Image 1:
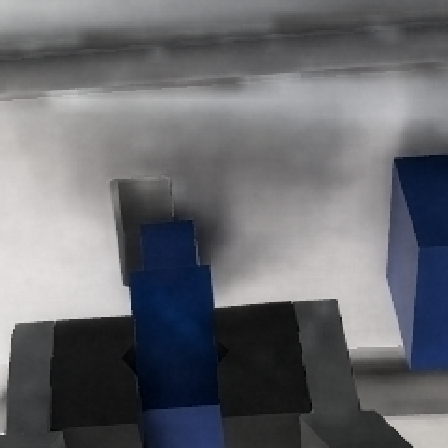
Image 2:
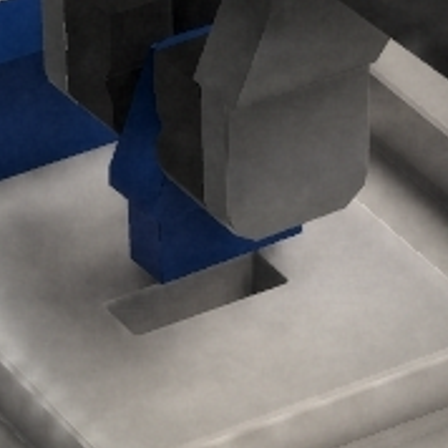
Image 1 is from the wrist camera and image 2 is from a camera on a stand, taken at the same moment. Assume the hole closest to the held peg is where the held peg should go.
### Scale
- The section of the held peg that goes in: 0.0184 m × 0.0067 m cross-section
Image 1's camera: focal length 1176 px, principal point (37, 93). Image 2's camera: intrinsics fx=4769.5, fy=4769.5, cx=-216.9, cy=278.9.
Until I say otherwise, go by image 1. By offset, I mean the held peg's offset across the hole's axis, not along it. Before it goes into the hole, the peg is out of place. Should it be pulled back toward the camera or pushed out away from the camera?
Pulled back

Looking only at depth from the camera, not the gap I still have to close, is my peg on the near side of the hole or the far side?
It's on the far side.

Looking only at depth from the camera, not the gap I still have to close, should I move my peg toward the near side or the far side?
Toward the near side.

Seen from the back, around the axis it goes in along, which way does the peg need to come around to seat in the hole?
Clockwise

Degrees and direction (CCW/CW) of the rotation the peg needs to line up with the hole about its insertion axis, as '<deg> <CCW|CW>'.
2 CW

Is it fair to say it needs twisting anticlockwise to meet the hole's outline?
No

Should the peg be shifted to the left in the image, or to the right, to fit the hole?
It should be shifted to the left.

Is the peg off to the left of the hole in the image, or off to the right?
It's off to the right.
